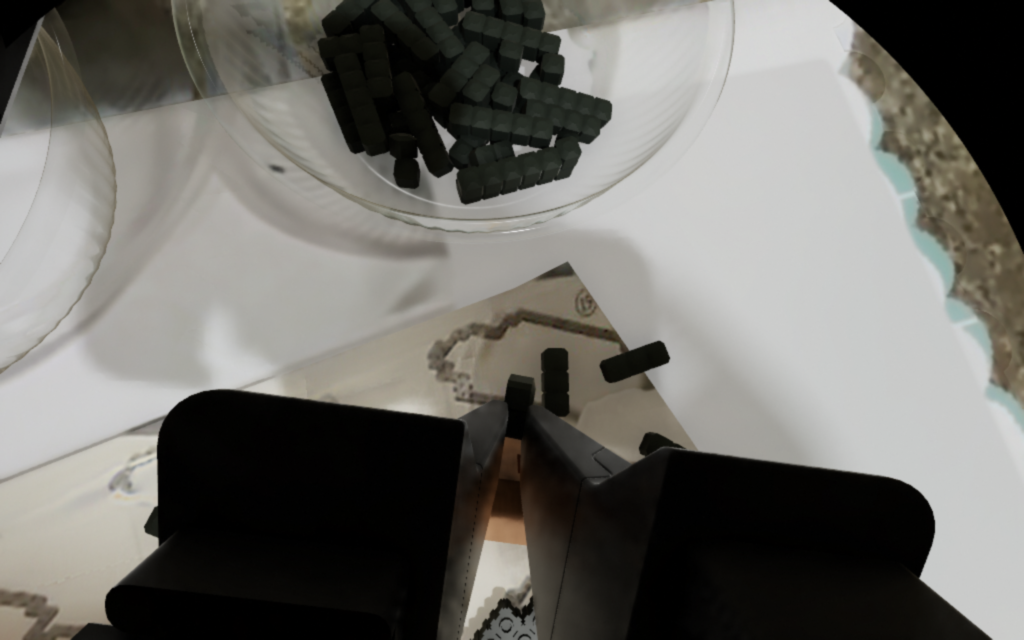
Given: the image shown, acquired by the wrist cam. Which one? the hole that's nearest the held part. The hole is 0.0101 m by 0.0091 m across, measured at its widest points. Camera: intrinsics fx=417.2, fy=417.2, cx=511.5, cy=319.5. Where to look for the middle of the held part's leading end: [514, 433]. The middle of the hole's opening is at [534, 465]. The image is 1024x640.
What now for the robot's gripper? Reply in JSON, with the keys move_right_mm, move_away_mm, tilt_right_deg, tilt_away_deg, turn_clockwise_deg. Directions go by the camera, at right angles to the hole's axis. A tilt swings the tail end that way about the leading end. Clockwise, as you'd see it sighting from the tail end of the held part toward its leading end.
{"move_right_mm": 6.8, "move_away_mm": -1.6, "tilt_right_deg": 0, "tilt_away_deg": 0, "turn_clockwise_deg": -8}
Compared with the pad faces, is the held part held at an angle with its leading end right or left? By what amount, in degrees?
0 deg
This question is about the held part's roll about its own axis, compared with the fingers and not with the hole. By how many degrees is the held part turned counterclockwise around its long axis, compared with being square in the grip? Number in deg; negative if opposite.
-8
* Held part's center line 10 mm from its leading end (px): [519, 399]
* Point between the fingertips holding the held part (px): [511, 422]
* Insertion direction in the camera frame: [-0.15, 0.97, 0.17]
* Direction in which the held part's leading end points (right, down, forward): [-0.15, 0.97, 0.18]
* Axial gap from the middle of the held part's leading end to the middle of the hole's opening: 7.2 mm
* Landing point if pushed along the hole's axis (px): [510, 457]
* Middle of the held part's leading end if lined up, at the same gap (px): [538, 441]
